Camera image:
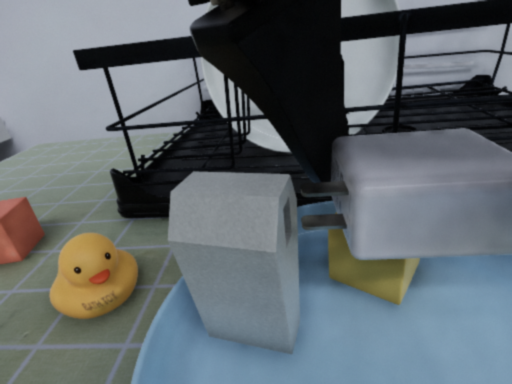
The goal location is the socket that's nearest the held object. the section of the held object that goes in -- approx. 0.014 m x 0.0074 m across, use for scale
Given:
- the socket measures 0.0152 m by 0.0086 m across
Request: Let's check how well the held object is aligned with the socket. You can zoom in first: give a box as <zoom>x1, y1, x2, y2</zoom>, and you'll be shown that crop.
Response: <zoom>230, 110, 500, 380</zoom>
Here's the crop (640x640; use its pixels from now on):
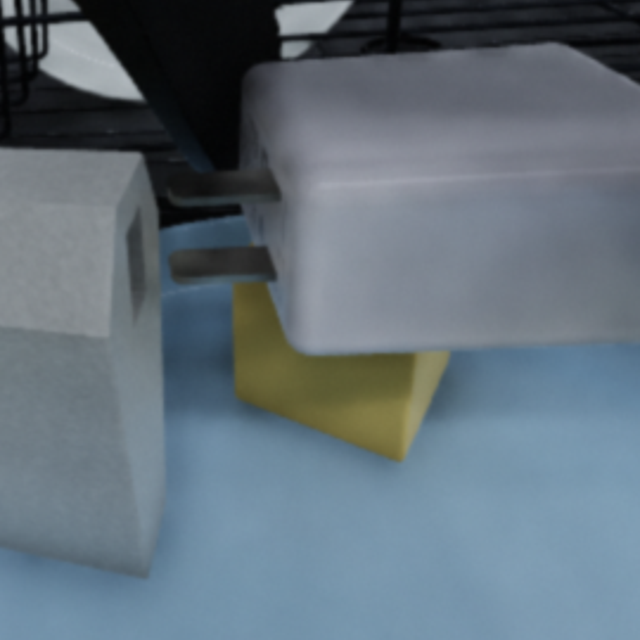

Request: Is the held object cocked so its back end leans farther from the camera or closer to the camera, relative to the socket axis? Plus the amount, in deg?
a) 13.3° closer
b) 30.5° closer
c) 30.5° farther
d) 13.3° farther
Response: d

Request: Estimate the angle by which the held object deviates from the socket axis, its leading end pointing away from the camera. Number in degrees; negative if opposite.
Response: -13.3

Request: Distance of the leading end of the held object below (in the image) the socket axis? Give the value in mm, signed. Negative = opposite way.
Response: -5.3

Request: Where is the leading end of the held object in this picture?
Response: (169, 230)

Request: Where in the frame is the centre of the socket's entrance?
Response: (136, 265)

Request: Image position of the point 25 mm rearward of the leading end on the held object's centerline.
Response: (352, 220)

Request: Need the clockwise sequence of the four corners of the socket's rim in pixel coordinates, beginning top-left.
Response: (140, 203), (146, 292), (133, 328), (126, 235)

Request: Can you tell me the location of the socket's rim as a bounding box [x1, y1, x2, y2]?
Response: [126, 203, 146, 328]

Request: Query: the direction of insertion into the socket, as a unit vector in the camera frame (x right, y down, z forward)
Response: [-0.95, -0.05, 0.32]

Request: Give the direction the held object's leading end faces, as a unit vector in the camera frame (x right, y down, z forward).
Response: [-1.00, 0.05, 0.08]

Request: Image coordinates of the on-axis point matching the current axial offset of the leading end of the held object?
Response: (165, 268)

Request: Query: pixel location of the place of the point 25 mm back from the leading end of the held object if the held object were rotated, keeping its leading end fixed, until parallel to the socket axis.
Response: (360, 241)

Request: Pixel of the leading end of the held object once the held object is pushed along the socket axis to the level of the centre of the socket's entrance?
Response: (141, 228)

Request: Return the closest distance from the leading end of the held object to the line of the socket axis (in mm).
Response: 5.5

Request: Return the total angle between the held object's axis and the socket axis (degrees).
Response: 14.9
